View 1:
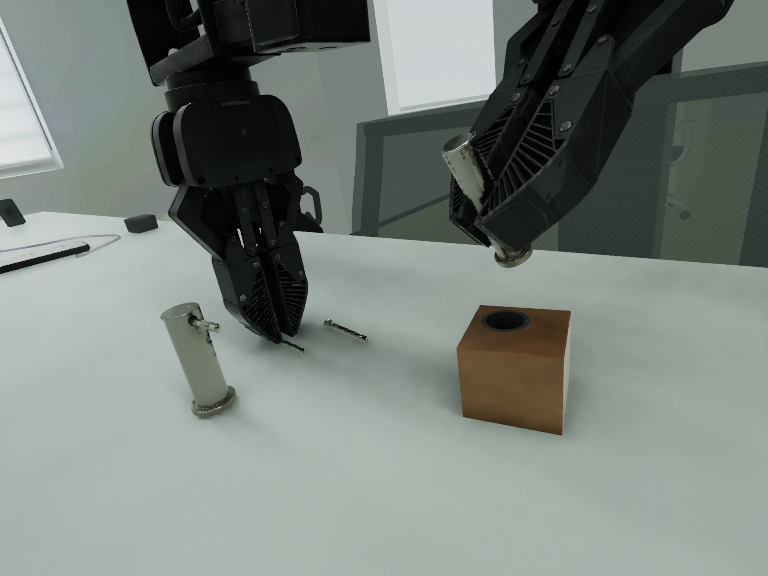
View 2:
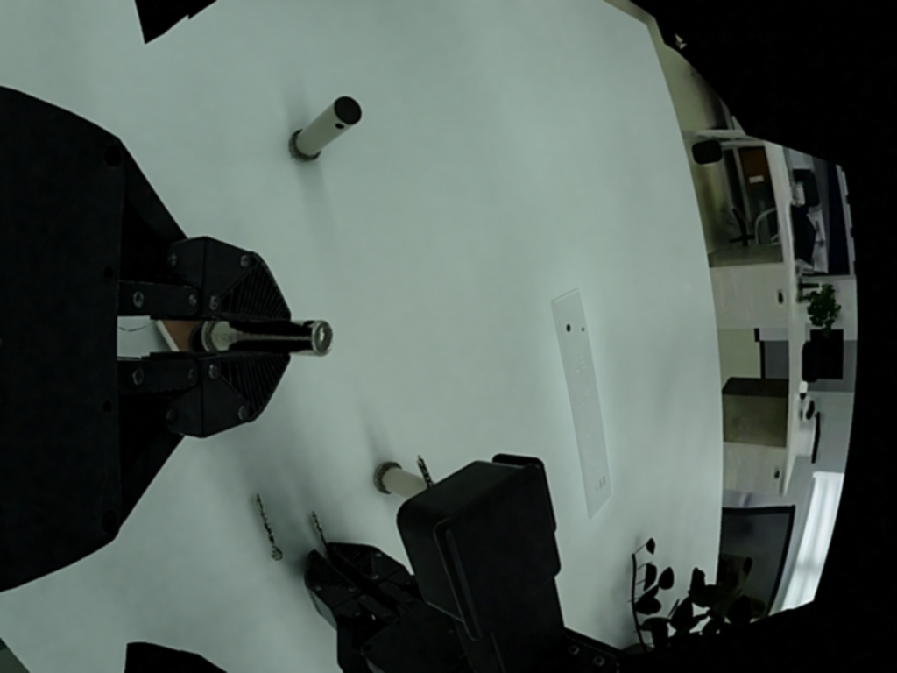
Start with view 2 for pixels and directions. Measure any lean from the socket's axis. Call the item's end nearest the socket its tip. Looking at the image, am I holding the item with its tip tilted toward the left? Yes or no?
Yes
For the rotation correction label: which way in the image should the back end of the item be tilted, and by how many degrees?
Left, 28°
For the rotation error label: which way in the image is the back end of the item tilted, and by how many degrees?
Right, 28°
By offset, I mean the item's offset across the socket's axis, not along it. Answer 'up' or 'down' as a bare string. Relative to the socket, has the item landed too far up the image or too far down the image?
up
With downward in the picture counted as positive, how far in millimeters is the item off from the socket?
-4.0 mm
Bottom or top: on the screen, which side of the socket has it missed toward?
top
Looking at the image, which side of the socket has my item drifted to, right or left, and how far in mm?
Left, 4.0 mm
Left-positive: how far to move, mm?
-4.0 mm
